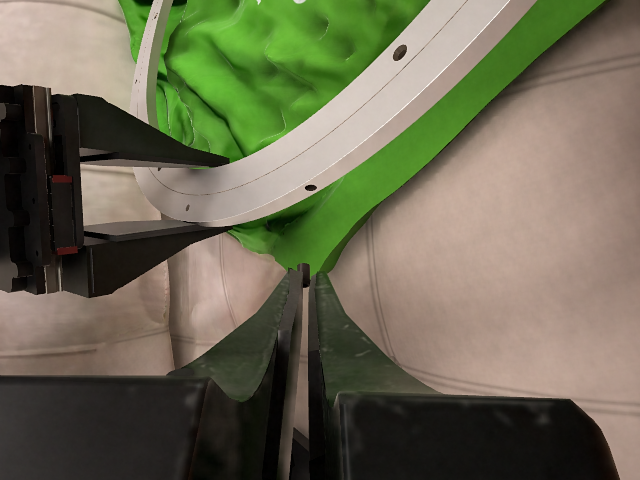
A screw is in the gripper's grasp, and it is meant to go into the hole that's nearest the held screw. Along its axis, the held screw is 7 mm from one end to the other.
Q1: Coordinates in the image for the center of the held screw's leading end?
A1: (303, 265)

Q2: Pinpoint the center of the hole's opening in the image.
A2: (310, 187)

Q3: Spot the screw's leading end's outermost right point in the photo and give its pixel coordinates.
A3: (309, 265)

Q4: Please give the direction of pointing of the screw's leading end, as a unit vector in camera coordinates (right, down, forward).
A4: [-0.03, -0.87, 0.49]

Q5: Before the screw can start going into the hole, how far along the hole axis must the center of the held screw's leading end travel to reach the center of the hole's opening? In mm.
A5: 33 mm

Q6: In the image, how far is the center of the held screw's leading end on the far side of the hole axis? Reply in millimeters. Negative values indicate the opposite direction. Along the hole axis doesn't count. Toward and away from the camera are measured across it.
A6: -5

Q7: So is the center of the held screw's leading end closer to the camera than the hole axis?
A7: yes
